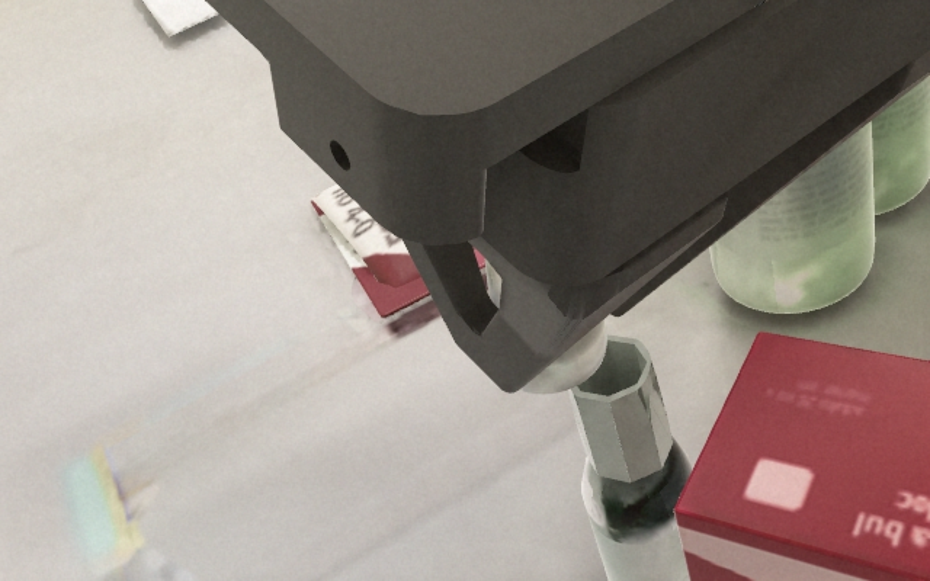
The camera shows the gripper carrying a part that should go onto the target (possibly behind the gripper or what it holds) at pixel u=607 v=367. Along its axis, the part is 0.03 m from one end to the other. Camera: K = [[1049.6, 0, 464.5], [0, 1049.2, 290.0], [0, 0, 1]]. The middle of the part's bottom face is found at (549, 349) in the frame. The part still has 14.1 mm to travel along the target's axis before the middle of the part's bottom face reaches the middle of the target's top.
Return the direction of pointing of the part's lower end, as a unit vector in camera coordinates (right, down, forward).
[0.14, 0.76, 0.64]

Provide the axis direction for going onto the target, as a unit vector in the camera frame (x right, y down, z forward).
[0.26, 0.74, 0.62]

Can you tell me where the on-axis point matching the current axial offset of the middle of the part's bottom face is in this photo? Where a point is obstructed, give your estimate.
(593, 313)

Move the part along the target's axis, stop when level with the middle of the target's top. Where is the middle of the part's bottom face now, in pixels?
(565, 403)

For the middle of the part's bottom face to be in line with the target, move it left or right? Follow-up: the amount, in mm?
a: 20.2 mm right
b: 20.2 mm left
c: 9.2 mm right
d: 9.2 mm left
c

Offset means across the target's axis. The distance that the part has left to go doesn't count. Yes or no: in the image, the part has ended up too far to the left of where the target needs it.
Yes

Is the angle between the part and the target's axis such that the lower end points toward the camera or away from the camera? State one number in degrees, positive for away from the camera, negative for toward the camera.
1

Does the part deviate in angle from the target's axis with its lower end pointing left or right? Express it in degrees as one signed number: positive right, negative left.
-7

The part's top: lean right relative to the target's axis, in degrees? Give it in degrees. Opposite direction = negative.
7

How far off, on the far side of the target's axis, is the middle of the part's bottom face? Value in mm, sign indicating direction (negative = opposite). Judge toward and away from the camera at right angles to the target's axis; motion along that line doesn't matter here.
-6.2
